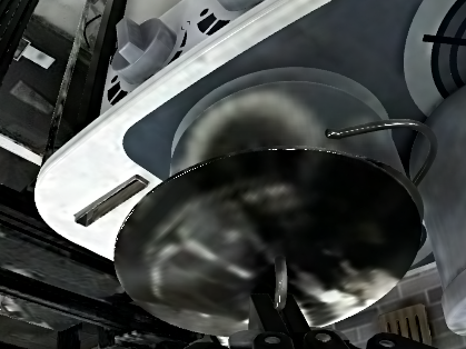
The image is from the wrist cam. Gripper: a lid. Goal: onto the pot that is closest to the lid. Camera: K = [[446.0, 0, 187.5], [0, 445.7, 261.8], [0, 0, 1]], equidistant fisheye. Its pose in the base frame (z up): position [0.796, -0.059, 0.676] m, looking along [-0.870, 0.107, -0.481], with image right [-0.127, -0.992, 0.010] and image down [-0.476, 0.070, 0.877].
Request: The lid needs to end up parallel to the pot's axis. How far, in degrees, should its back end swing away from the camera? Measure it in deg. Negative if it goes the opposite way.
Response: 7
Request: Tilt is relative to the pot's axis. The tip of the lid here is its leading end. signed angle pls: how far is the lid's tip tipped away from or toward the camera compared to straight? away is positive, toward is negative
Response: +7°
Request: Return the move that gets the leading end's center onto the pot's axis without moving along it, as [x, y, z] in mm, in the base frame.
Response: [-21.9, -14.4, 0.0]
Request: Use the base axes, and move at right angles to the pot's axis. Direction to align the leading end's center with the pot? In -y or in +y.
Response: -y
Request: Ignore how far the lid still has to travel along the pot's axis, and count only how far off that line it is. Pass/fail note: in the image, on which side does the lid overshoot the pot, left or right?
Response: Left
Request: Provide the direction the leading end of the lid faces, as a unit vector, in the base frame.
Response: [-0.12, 0.01, -0.99]
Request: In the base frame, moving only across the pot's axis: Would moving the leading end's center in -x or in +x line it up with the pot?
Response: -x
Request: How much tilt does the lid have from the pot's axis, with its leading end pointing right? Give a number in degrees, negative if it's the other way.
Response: -1
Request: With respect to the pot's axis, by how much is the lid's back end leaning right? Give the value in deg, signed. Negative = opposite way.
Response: 1
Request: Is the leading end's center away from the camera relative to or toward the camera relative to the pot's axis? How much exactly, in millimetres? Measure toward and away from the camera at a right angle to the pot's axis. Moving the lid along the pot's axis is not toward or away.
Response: Toward, 23.5 mm
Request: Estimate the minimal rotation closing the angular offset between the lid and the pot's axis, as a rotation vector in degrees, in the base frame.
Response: [0, -7, 0]
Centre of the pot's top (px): (295, 243)
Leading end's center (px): (270, 266)
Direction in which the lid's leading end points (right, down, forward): [0.00, -0.81, 0.58]
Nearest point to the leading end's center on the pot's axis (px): (301, 287)
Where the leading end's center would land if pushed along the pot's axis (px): (265, 218)
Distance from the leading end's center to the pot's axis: 26.2 mm
